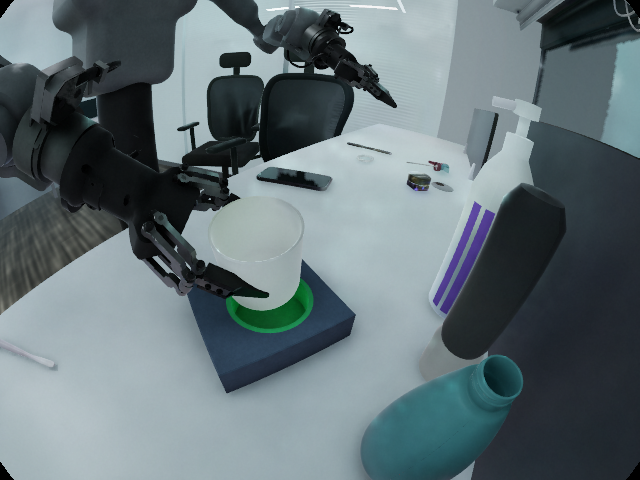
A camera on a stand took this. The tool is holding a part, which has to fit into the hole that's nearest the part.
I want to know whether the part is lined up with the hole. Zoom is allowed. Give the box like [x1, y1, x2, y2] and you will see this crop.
[170, 130, 400, 360]
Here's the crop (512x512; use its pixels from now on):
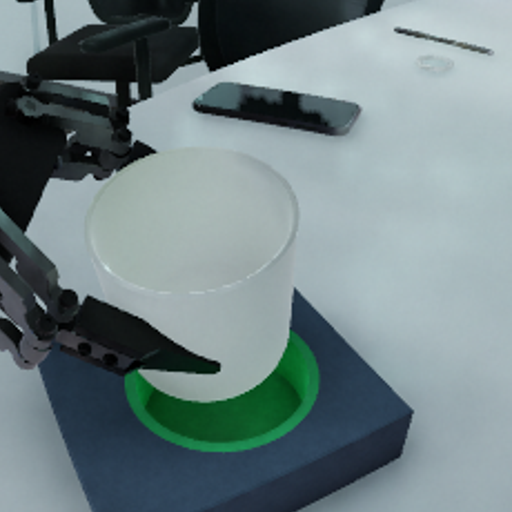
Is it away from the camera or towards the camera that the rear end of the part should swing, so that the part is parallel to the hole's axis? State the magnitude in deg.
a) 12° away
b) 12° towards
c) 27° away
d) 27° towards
a
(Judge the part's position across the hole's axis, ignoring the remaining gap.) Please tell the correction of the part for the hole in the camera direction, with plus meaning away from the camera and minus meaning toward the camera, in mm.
-17.4 mm
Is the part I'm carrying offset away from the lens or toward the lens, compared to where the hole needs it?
It's offset away from the lens.
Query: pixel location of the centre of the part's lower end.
[207, 332]
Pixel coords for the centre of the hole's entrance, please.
[221, 373]
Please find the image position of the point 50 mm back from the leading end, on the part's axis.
[196, 260]
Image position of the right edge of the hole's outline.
[307, 368]
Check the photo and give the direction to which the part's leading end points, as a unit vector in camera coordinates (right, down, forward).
[-0.08, 0.69, 0.72]
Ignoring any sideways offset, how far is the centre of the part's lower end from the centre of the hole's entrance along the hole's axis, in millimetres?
9.7 mm
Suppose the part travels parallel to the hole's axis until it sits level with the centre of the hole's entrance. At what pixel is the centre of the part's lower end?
[208, 347]
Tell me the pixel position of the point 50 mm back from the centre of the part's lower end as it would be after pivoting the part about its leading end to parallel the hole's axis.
[202, 242]
